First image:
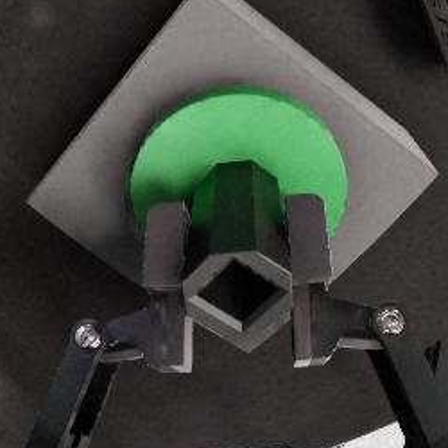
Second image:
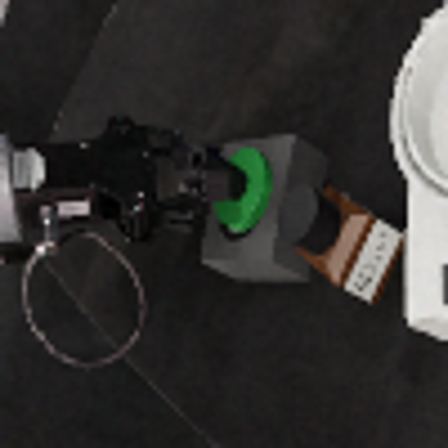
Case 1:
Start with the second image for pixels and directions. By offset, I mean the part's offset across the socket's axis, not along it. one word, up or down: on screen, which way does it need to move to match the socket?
down

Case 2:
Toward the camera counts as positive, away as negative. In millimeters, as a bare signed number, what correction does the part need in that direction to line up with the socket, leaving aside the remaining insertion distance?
-7.5

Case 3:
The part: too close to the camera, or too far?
Too close

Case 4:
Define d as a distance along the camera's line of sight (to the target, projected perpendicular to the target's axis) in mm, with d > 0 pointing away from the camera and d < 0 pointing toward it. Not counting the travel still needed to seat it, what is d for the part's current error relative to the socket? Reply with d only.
-7.5
